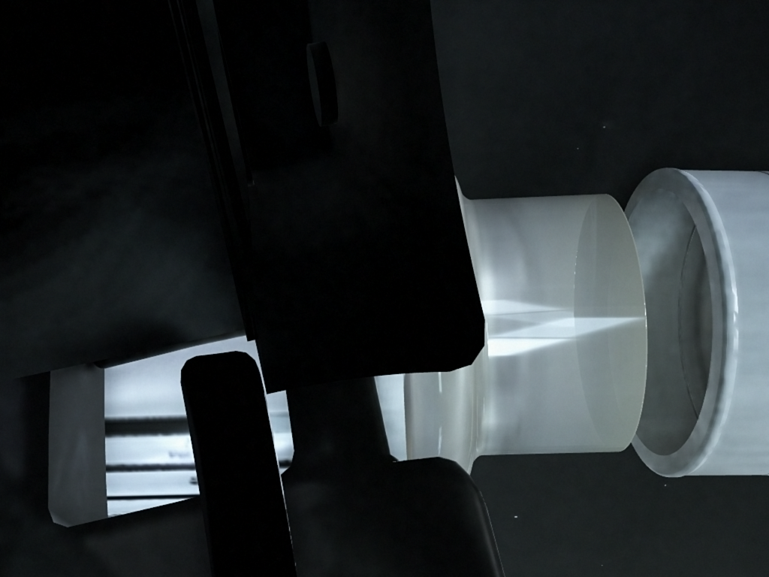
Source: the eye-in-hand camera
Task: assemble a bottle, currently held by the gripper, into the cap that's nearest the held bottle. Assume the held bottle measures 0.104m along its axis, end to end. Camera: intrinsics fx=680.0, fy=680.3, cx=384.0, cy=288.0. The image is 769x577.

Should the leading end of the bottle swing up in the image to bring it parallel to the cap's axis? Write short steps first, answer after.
Leading end at (604, 321)
10 mm back along its center line: (531, 324)
If it were straight, that would be at (532, 321)
The difference has a component of 3.0 px down in the image
At about 7.24 px/mm, that's 3.0 / 7.24 = 0.4 mm
Its rear end leans asin(0.4 / 10) = 2° that way, so its leading end points up in the image
Answer: No
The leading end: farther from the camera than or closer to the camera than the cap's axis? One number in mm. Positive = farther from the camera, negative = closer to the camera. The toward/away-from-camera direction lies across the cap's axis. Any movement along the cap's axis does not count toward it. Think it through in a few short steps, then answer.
Leading end at (604, 321), cap at (653, 320)
Gap along the axis ≈ 5.5 mm
Pushed straight in, it lands at (645, 321)
Its miss has a component of 7.8 px farther from the camera
Scale that way ≈ 2.72 px/mm
Offset = 7.8 / 2.72 = 2.9 mm
Answer: 2.9
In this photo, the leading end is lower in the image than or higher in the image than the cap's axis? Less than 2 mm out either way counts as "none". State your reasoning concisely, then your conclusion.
Leading end at (604, 321), cap at (653, 320)
Gap along the axis ≈ 5.5 mm
Pushed straight in, it lands at (645, 321)
Its miss has a component of 1.1 px down in the image
Scale that way ≈ 7.39 px/mm
Offset = 1.1 / 7.39 = 0.1 mm
Answer: none
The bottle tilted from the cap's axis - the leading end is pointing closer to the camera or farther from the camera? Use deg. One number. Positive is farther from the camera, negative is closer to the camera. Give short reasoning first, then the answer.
Leading end at (604, 321)
10 mm back along its center line: (531, 324)
If it were straight, that would be at (532, 321)
The difference has a component of 0.4 px farther from the camera
At about 1.42 px/mm, that's 0.4 / 1.42 = 0.3 mm
Its rear end leans asin(0.3 / 10) = 2° that way, so its leading end points closer to the camera
Answer: -2
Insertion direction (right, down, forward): [1.00, 0.00, -0.02]
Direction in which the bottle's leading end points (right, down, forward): [1.00, -0.04, -0.05]
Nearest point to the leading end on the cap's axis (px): (611, 320)
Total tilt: 3°
